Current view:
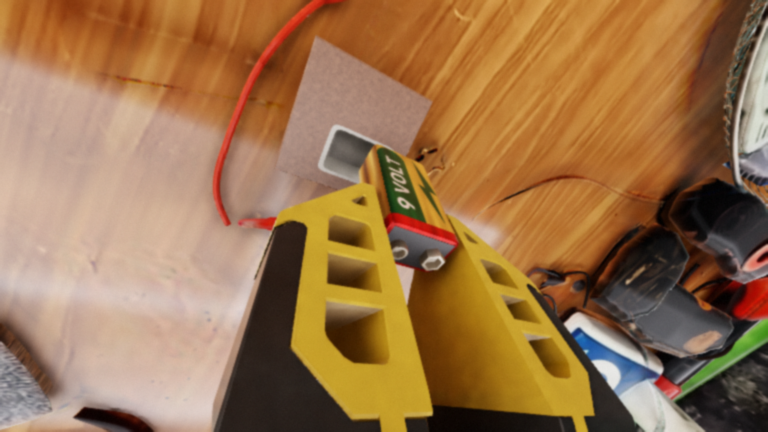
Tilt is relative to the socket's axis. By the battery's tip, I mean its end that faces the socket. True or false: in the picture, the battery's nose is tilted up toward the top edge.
True
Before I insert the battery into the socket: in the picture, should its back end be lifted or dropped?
Lifted
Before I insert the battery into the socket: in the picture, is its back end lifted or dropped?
Dropped
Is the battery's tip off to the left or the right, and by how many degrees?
The right, 7°
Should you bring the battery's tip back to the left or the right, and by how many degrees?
The left, 7°
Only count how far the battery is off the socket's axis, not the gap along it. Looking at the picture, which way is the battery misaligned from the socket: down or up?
Up
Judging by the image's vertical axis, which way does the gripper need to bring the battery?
Down
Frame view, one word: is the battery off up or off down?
up
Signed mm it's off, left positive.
-10.6 mm
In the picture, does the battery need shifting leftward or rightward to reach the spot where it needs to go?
It needs shifting leftward.
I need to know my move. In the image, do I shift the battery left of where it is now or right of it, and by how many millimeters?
Left of it, 10.6 mm
